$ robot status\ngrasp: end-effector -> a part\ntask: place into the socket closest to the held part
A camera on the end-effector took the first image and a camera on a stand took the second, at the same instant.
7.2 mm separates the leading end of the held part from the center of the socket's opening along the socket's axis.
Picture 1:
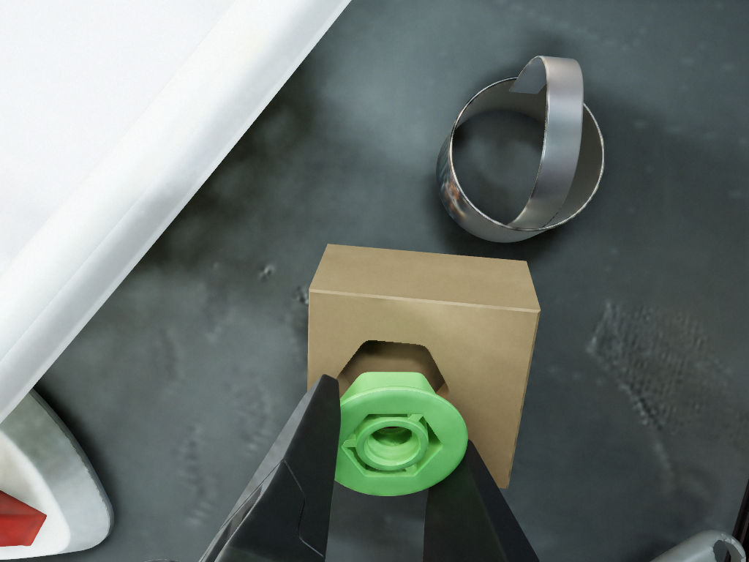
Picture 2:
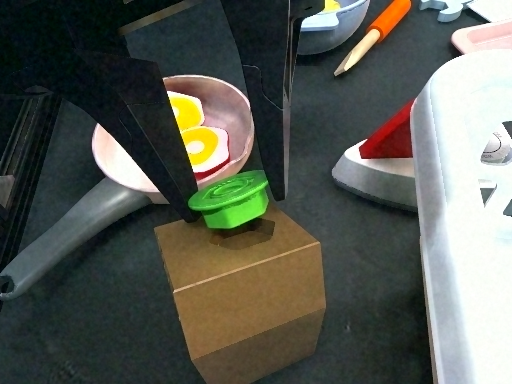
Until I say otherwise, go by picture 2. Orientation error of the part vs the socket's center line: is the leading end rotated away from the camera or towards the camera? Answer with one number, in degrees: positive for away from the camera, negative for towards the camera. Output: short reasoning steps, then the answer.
Leading end at (239, 214)
10 mm back along its center line: (230, 191)
If it were straight, that would be at (235, 191)
The difference has a component of 0.9 px away from the camera
At about 0.91 px/mm, that's 0.9 / 0.91 = 1.0 mm
Its tail end leans asin(1.0 / 10) = 6° that way, so its leading end points towards the camera
Final answer: -6

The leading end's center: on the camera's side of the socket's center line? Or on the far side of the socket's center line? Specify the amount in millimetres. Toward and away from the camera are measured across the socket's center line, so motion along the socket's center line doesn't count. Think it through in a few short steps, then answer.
Picture 2: leading end at (239, 214), socket at (242, 231)
Picture 1: leading end at (389, 409), socket at (392, 386)
Let g be the gap along the axis, d the offset away from picture 2's camera, and s the offset to the right in picture 2
s ≈ -0.3 mm
In picture 2 it looks 7.2 mm out along the axis: 0.89 g + 0.46 d = 7.2
In picture 1 it looks 5.4 mm out along the axis: 0.56 g + 0.81 d - 0.18 s = 5.4
Solving: g = 7.3 mm, d = 1.6 mm
Final answer: far side, 1.6 mm

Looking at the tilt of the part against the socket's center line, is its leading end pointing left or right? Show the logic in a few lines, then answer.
Leading end at (239, 214)
10 mm back along its center line: (230, 191)
If it were straight, that would be at (235, 191)
The difference has a component of 4.4 px left
At about 2.54 px/mm, that's 4.4 / 2.54 = 1.7 mm
Its tail end leans asin(1.7 / 10) = 10° that way, so its leading end points right
Final answer: right
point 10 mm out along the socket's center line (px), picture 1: (389, 410)
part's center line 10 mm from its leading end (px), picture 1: (391, 440)
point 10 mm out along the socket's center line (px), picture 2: (238, 209)
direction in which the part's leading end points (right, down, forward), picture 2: [0.32, 0.91, 0.28]
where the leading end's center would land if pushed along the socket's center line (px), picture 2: (241, 230)
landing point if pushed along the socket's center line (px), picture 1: (391, 392)
